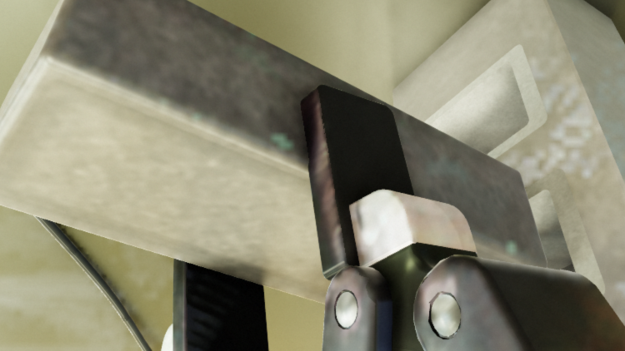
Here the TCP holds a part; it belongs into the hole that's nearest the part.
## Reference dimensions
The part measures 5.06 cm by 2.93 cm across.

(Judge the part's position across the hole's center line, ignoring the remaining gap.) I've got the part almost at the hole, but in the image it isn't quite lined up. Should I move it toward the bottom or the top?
bottom
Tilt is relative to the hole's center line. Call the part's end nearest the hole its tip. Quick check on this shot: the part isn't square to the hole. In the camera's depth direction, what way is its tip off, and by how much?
Away from the camera, 6°
